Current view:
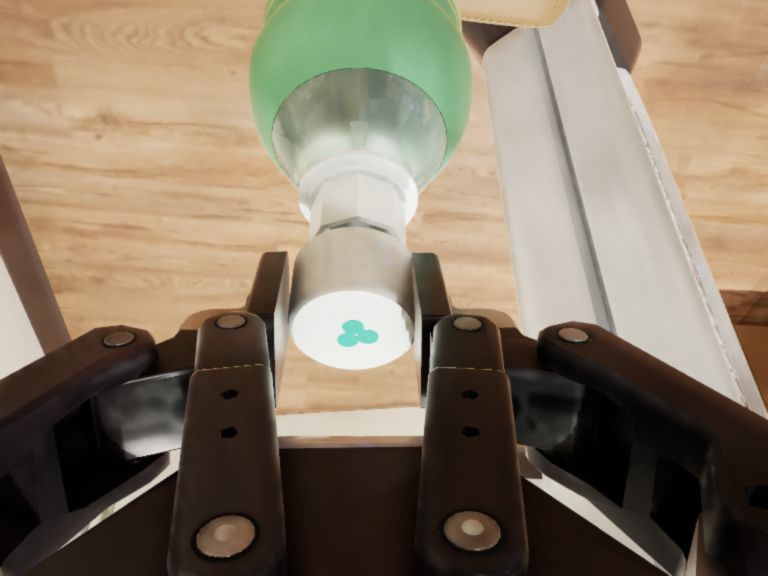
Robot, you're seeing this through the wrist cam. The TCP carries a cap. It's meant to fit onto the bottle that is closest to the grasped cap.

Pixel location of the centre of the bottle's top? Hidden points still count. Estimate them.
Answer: (357, 251)
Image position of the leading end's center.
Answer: (355, 273)
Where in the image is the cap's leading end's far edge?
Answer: (353, 313)
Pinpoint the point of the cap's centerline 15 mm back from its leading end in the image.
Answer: (353, 319)
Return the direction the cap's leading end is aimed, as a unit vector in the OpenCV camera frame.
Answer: [0.00, -0.72, 0.69]
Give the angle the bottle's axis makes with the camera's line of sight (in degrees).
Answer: 47.3°
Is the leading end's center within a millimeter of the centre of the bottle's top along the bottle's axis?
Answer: no
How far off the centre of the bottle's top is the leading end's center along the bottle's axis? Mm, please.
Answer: 7.2 mm
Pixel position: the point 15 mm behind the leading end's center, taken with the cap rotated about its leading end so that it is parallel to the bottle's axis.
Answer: (353, 322)
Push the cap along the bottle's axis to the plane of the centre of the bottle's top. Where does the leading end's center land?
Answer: (356, 251)
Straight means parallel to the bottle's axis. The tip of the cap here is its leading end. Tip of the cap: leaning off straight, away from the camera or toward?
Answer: Away
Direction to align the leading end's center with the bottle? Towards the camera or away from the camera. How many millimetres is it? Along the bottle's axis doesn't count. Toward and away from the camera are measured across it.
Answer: 0.0 mm
